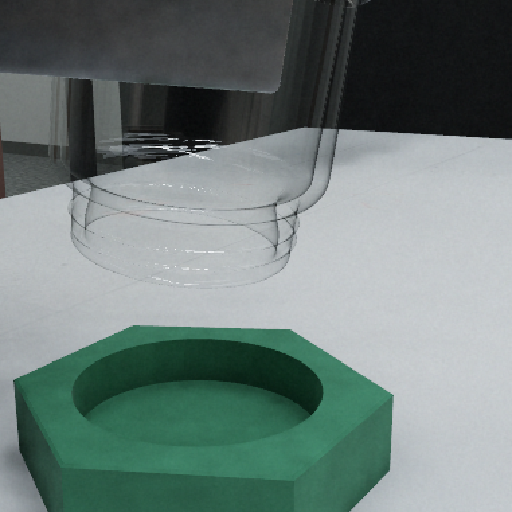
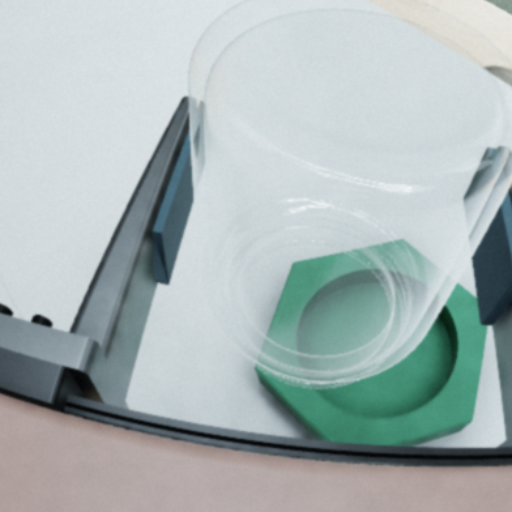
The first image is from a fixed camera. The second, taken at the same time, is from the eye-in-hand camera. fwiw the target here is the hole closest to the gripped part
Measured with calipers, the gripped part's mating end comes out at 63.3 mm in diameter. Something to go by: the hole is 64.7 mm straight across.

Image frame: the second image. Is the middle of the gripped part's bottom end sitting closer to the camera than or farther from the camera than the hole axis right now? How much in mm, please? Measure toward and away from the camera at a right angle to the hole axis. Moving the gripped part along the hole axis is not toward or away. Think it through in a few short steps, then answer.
The second image: lower end at [313, 308], hole at [377, 339]
The first image: lower end at [179, 244], hole at [196, 385]
Let g be the gap along the axis, d the offset away from the second image's camera, and s the offset to the right in the second image
s ≈ -24.8 mm
In the second image it looks 4.8 mm out along the axis: 0.36 g + 0.92 d + 0.15 s = 4.8
In the first image it looks 38.7 mm out along the axis: 0.91 g + 0.01 d - 0.42 s = 38.7
Solving: g = 31.1 mm, d = -2.9 mm
=> Closer, 2.9 mm
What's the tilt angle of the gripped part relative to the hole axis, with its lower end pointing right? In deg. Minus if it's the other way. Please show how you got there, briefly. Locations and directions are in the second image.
Lower end at [313, 308]
50 mm back along its center line: [334, 218]
If it were straight, that would be at [311, 233]
The difference has a component of 19.9 px right
At about 3.69 px/mm, that's 19.9 / 3.69 = 5.4 mm
Its back end leans asin(5.4 / 50) = 6° that way, so its lower end points left
=> -6
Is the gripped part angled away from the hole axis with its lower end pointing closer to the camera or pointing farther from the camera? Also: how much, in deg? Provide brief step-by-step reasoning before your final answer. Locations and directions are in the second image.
Lower end at [313, 308]
50 mm back along its center line: [334, 218]
If it were straight, that would be at [311, 233]
The difference has a component of 19.7 px farther from the camera
At about 3.12 px/mm, that's 19.7 / 3.12 = 6.3 mm
Its back end leans asin(6.3 / 50) = 7° that way, so its lower end points closer to the camera
=> Closer, 7°
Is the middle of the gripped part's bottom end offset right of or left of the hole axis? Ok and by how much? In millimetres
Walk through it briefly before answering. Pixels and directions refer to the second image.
Lower end at [313, 308], hole at [377, 339]
Gap along the axis ≈ 31.2 mm
Pushed straight in, it lands at [314, 339]
Its miss has a component of 63.0 px left
Scale that way ≈ 2.54 px/mm
Offset = 63.0 / 2.54 = 24.8 mm
=> Left, 24.8 mm
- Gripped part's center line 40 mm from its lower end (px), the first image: [195, 103]
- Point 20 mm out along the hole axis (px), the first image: [194, 312]
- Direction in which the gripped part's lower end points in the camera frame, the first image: [-0.09, 0.93, 0.36]
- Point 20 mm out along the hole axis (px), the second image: [382, 321]
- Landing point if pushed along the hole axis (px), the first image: [181, 348]
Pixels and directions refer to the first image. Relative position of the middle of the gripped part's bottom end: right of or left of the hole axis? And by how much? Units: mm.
Left, 3.7 mm
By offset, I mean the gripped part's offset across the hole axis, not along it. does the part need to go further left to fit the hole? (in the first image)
no
